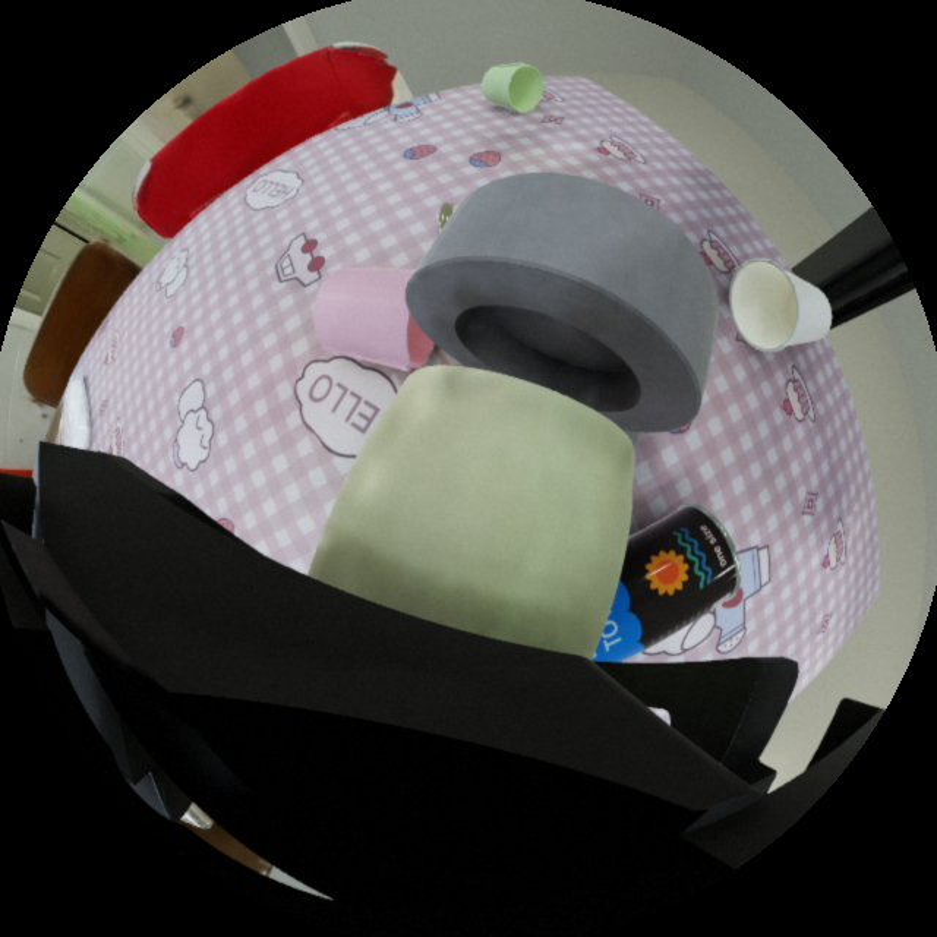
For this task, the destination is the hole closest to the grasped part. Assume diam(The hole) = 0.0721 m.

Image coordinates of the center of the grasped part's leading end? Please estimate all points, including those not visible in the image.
[522, 414]
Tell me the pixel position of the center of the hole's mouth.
[545, 366]
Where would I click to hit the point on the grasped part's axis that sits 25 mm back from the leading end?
[490, 505]
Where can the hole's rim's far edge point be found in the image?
[534, 391]
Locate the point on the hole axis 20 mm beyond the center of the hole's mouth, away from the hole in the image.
[524, 414]
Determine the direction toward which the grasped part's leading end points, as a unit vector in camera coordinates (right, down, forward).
[0.33, -0.94, 0.01]
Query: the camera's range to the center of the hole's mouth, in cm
12.3 cm
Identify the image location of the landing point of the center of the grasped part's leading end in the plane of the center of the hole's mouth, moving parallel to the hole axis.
[557, 330]
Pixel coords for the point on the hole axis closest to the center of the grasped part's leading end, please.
[517, 431]
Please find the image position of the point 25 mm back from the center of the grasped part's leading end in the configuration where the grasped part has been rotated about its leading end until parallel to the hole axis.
[482, 502]
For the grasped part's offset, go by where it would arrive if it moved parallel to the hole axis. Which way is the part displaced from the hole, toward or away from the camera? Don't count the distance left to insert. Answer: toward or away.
toward
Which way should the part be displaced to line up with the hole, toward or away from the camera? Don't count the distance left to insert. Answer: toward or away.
away
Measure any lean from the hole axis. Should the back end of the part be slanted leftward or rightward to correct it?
It should be slanted leftward.
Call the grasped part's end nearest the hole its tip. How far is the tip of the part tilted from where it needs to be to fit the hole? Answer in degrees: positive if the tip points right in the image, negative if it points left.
-5°
